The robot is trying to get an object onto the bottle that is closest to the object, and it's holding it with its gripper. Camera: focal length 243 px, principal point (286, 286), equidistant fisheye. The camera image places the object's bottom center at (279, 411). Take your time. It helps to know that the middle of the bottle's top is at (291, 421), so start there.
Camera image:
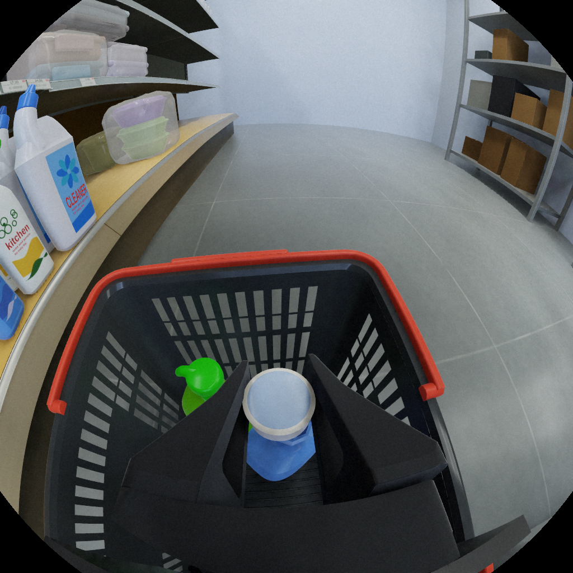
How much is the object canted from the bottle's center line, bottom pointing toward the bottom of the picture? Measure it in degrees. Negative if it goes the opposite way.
-1.6

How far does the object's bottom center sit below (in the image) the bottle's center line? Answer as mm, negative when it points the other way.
+0.3

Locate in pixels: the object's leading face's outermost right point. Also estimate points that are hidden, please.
(310, 411)

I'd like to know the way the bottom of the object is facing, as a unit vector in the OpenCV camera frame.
[-0.01, 0.69, 0.72]

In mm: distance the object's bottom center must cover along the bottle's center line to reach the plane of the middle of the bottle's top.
Can't tell exactly when looking along the axis: probably 13 to 28 mm. A look from the side would settle it.

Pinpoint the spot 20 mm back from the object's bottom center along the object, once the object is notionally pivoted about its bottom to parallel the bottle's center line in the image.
(278, 398)

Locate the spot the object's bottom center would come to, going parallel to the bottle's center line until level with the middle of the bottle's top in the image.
(280, 421)
